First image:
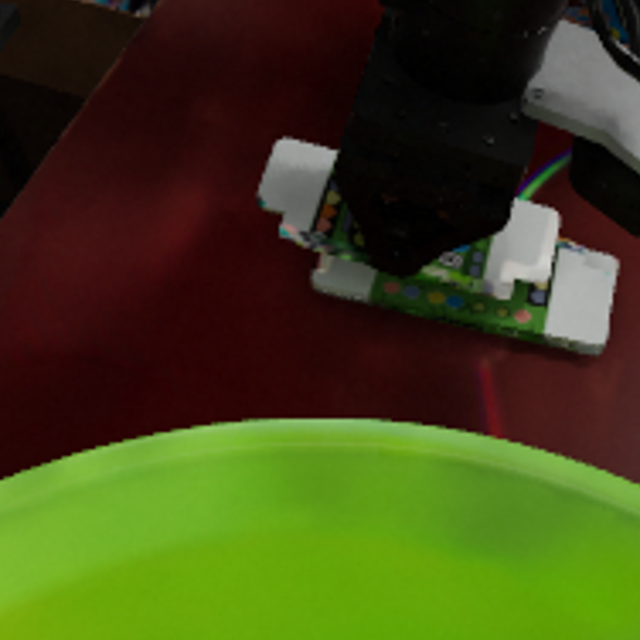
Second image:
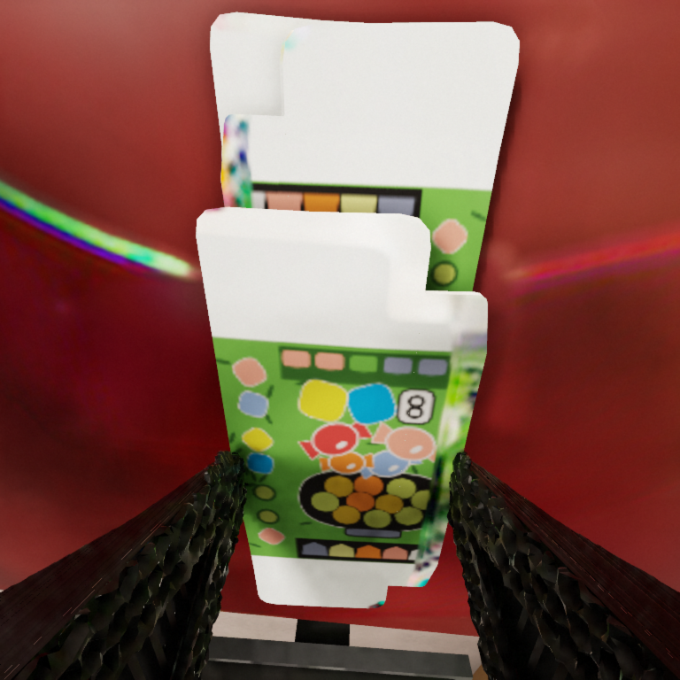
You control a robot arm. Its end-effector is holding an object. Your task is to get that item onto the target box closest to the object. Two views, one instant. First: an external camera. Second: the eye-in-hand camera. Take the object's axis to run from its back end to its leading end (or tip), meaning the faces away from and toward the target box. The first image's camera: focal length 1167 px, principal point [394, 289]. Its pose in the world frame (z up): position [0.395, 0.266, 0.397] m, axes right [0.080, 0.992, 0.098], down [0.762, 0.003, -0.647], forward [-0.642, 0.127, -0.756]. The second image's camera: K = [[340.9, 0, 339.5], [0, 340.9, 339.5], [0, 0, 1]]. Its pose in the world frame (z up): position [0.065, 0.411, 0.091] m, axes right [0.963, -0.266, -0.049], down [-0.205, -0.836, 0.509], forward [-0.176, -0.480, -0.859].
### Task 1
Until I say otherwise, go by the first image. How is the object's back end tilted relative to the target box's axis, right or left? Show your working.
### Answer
Leading end at [407, 221]
10 mm back along its center line: [411, 206]
If it were straight, that would be at [409, 205]
The difference has a component of 1.8 px right
At about 2.3 px/mm, that's 1.8 / 2.3 = 0.8 mm
Its back end leans asin(0.8 / 10) = 5° that way, so its leading end points left
=> right
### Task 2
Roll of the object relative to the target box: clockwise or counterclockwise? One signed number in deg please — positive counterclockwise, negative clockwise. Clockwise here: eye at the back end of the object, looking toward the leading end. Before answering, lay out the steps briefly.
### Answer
Across its leading end, its midline runs from [261, 182] to [552, 261]
Matched to the target box, that would run from [261, 181] to [552, 262]
So it's rolled about 1° counterclockwise
=> 1
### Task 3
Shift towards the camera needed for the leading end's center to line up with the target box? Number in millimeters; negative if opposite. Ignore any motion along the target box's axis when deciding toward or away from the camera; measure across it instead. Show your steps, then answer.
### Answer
The first image: leading end at [407, 221], target box at [467, 265]
The second image: leading end at [344, 466], target box at [349, 338]
Let g be the gap along the axis, d the offset away from the first image's camera, and s the offset to the right in the first image
s ≈ -29.9 mm
In the first image it looks 13.0 mm out along the axis: 0.68 g + 0.73 d + 0.03 s = 13.0
In the second image it looks 0.3 mm across the axis (right is positive): -1.0 d - 0.06 s = 0.3
Solving: g = 18.8 mm, d = 1.5 mm
=> 1.5
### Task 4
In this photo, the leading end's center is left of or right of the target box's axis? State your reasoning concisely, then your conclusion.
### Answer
Leading end at [407, 221], target box at [467, 265]
Gap along the axis ≈ 18.9 mm
Pushed straight on, it lands at [402, 250]
Its miss has a component of 66.3 px left
Scale that way ≈ 2.21 px/mm
Offset = 66.3 / 2.21 = 30.0 mm
=> left
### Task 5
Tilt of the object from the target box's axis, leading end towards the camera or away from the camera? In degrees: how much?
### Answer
away, 1 degree
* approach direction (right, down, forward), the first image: [-0.10, 0.65, 0.76]
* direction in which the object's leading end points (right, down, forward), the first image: [-0.17, 0.62, 0.76]
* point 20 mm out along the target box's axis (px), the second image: [347, 382]
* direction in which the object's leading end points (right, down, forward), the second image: [0.04, -0.44, 0.90]
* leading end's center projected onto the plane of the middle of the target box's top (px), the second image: [347, 418]
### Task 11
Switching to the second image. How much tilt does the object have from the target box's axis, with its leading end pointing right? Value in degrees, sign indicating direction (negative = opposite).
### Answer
0
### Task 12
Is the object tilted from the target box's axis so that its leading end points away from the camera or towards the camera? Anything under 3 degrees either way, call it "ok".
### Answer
away
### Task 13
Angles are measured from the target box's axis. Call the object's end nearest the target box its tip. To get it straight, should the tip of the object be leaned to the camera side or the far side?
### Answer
Lean it 4° to the camera side.
